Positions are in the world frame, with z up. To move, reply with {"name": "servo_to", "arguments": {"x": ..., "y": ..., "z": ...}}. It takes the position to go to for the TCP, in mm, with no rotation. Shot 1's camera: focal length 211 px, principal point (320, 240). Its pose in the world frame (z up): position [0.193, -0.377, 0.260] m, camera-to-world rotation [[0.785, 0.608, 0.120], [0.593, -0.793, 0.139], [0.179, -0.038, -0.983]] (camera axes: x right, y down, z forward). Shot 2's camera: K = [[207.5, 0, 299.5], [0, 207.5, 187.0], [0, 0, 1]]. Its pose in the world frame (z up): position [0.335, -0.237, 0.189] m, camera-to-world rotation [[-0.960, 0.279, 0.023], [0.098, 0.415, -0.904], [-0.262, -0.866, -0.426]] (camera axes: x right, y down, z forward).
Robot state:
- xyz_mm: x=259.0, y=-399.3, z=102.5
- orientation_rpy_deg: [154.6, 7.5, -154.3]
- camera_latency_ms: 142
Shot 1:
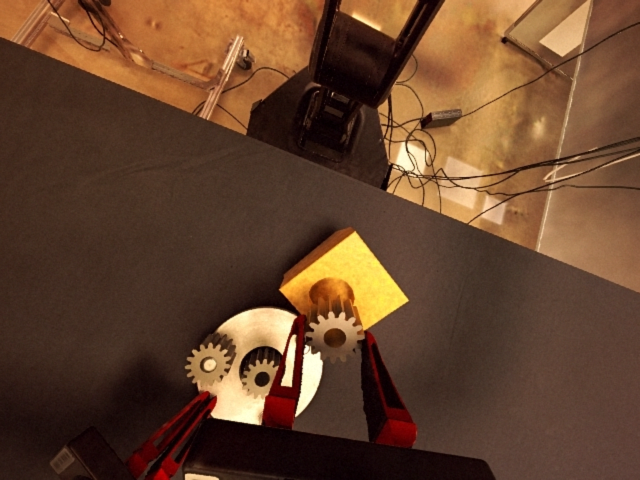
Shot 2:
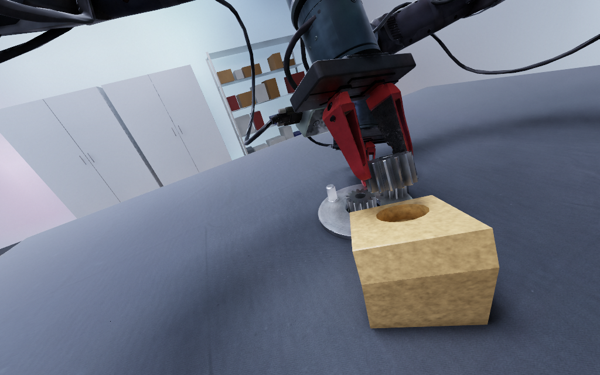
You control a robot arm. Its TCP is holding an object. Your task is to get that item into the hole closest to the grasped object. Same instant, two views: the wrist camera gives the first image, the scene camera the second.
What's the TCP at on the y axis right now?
-399.3 mm
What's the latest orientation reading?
[154.6, 7.5, -154.3]
